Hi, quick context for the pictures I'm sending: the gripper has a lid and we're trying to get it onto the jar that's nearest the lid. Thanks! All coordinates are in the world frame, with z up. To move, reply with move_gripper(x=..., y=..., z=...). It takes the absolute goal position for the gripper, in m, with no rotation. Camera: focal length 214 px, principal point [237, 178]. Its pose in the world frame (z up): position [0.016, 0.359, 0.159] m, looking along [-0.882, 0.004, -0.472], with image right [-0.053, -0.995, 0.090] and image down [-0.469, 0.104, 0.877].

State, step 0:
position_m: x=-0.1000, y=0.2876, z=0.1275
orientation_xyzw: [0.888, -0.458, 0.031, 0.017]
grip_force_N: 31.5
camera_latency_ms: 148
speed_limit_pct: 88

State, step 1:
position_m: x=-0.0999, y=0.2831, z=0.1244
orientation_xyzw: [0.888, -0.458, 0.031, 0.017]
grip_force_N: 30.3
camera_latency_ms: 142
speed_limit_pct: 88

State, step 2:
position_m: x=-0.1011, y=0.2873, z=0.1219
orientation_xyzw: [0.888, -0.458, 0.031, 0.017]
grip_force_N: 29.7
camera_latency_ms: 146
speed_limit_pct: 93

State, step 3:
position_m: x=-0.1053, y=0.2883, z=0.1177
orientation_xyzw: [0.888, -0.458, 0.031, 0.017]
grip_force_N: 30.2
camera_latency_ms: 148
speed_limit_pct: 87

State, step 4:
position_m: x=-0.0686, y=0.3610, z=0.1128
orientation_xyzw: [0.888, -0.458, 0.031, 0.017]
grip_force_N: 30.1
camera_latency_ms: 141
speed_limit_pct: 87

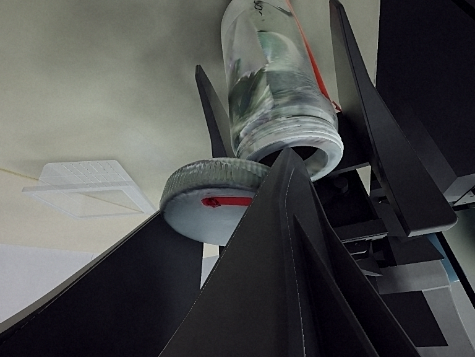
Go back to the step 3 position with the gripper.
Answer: move_gripper(x=-0.1053, y=0.2883, z=0.1177)

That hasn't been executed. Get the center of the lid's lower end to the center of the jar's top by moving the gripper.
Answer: move_gripper(x=-0.0705, y=0.3341, z=0.1000)
